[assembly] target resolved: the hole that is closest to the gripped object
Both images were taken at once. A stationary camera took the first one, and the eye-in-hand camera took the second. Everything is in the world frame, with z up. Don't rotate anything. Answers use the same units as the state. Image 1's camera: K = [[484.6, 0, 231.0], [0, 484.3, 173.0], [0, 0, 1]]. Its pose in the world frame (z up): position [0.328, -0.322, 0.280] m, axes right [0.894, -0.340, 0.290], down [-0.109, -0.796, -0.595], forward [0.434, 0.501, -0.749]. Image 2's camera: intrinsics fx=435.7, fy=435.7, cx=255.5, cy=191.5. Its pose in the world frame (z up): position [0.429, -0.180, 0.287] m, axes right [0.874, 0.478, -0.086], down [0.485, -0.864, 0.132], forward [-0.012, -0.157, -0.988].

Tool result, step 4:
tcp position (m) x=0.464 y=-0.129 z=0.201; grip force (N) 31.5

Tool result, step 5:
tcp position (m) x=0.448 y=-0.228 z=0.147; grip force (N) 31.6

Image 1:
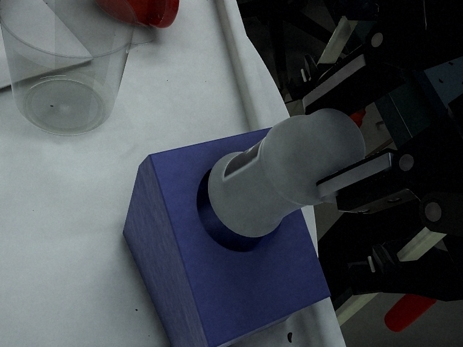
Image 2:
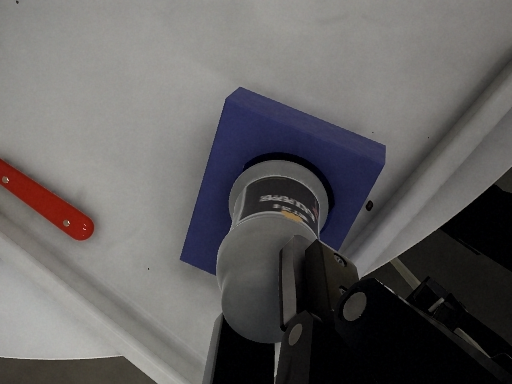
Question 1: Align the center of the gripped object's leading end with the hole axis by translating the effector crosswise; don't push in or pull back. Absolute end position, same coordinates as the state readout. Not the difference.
x=0.449 y=-0.231 z=0.146

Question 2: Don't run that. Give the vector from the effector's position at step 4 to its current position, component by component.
x=-0.016 y=-0.099 z=-0.054
